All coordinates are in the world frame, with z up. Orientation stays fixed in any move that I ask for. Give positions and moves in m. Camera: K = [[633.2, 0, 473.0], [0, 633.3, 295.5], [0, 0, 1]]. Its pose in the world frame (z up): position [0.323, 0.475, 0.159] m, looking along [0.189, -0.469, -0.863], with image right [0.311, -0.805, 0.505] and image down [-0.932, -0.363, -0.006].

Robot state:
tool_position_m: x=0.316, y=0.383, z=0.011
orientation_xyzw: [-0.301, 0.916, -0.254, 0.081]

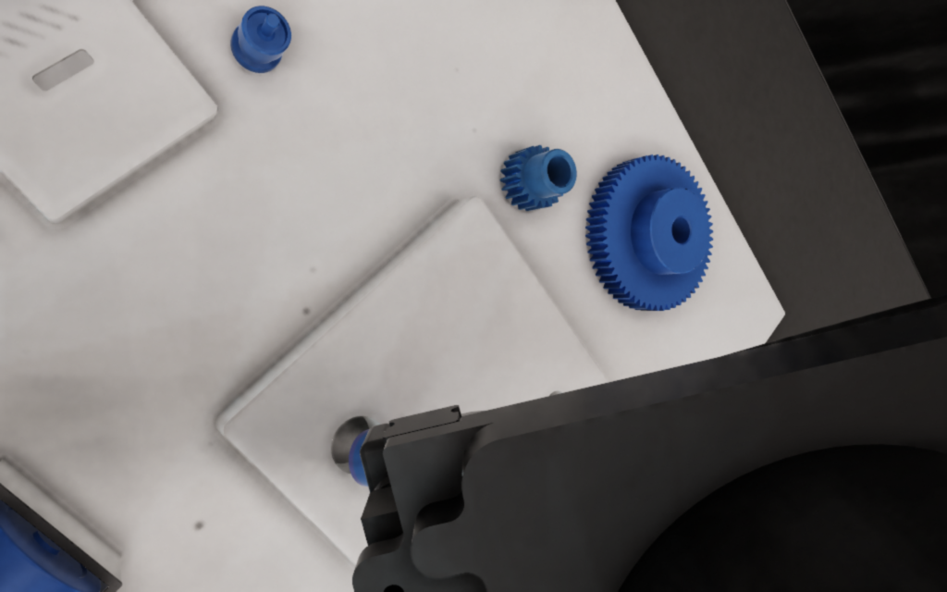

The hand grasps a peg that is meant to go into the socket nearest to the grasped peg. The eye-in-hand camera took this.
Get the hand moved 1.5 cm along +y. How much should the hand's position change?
x=0.000, y=0.015, z=0.000

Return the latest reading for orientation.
[-0.301, 0.916, -0.254, 0.081]
